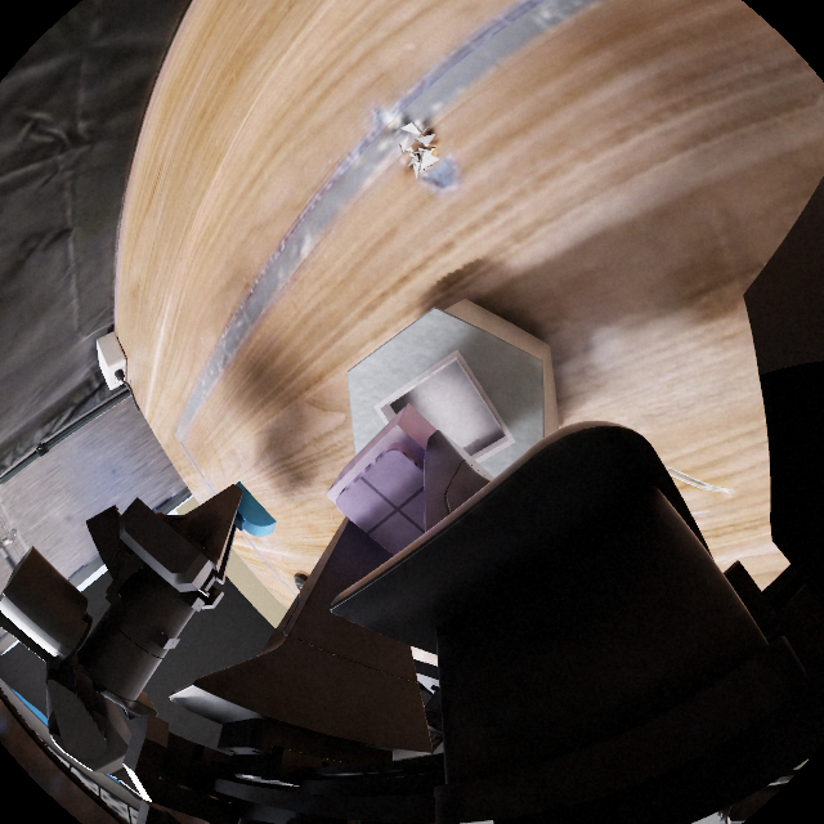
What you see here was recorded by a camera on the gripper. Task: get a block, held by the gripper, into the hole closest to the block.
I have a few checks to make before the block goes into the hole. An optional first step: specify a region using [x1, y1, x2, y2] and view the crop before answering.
[270, 290, 550, 570]
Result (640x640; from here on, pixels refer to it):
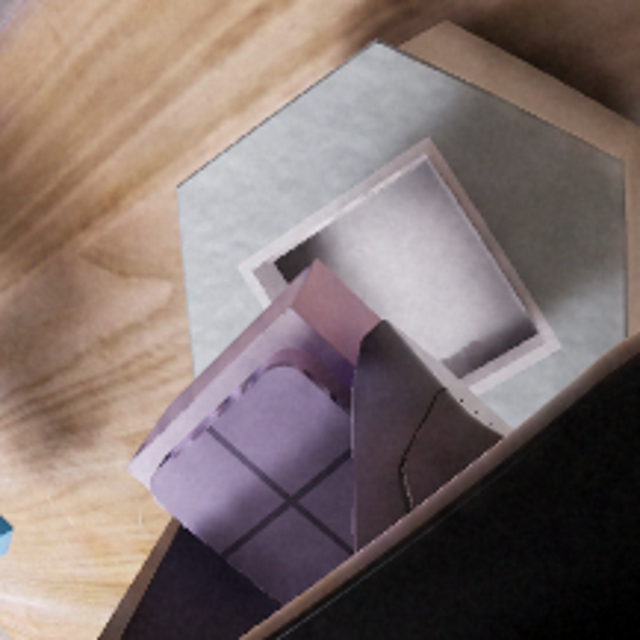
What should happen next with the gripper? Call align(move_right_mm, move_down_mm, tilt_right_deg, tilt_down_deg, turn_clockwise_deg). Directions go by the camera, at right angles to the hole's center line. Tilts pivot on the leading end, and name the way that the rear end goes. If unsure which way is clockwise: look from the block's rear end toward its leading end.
align(6.2, -11.8, -8, -8, 11)
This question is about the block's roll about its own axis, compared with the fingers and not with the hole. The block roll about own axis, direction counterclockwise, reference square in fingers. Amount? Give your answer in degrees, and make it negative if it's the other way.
0
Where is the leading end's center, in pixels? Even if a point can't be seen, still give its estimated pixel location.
[322, 409]
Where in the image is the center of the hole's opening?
[394, 305]
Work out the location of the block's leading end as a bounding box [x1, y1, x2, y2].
[170, 257, 482, 539]
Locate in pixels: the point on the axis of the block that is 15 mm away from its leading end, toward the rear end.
[304, 463]
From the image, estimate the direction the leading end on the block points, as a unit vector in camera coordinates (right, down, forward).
[0.14, -0.30, 0.94]
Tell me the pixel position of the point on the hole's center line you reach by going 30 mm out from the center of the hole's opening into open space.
[343, 353]
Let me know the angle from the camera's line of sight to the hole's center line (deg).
16
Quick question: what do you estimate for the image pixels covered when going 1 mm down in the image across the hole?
6.3
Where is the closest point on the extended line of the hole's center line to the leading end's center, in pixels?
[366, 331]
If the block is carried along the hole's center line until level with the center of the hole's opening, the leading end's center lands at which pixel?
[355, 375]
